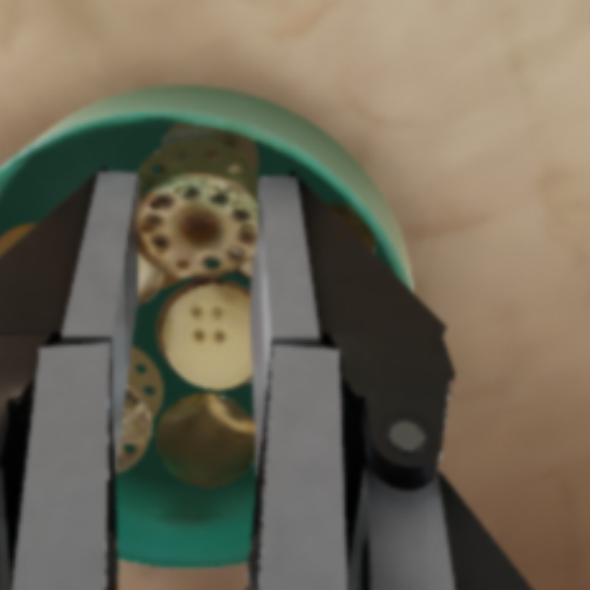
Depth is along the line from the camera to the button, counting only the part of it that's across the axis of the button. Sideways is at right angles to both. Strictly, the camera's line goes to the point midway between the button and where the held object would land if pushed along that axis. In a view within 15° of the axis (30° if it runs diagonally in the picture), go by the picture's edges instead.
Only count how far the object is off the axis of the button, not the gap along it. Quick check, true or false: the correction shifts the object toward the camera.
True

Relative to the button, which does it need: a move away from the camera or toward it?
toward

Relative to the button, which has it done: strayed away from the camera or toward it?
away

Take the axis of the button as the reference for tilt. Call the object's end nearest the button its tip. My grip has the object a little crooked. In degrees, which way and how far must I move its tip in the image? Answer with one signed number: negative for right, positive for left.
-13°

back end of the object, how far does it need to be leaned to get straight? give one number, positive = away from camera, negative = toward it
-9°
